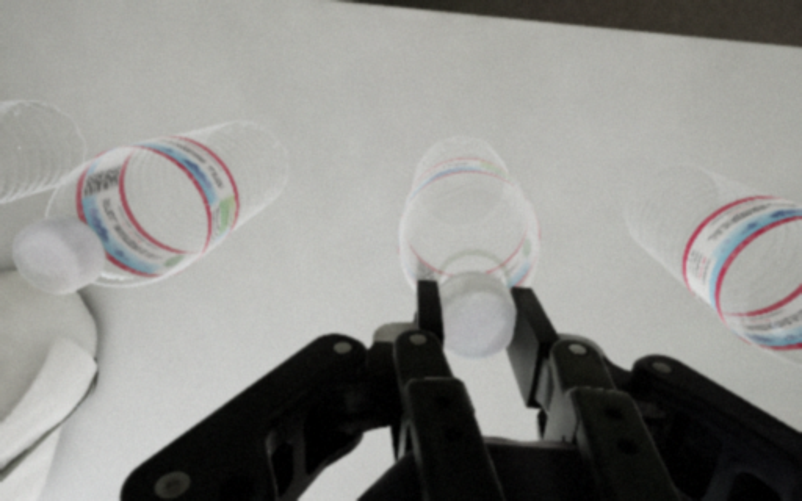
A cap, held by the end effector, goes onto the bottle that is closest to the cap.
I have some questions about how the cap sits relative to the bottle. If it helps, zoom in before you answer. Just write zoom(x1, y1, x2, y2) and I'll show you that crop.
zoom(400, 220, 560, 380)
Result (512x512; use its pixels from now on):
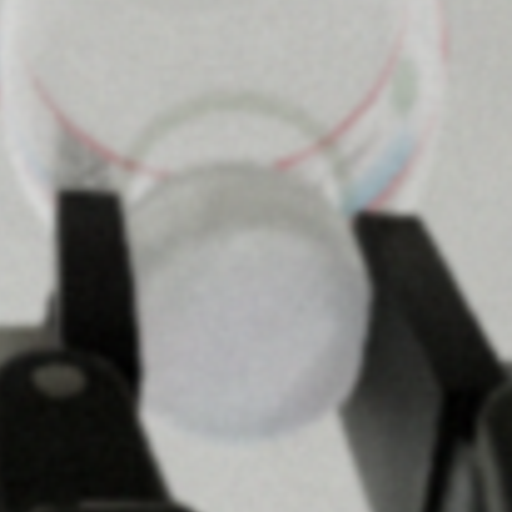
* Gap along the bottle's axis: 0.19 cm
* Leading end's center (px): [228, 282]
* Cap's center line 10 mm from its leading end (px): [238, 326]
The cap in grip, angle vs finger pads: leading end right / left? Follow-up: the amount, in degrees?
Right, 0.8°
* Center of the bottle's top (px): [239, 248]
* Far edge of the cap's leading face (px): [241, 397]
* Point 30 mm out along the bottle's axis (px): [257, 396]
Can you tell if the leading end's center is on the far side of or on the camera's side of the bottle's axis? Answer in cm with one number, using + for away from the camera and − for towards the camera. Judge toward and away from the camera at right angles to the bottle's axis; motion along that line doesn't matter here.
0.29
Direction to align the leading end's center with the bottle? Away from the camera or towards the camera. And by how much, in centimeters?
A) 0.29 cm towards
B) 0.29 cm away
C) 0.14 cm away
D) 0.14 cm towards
A
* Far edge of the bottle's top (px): [249, 340]
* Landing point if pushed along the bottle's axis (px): [227, 274]
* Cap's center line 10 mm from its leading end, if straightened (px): [233, 328]
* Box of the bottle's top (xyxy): [135, 151, 344, 340]
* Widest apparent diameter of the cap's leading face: 264 px
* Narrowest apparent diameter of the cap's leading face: 236 px
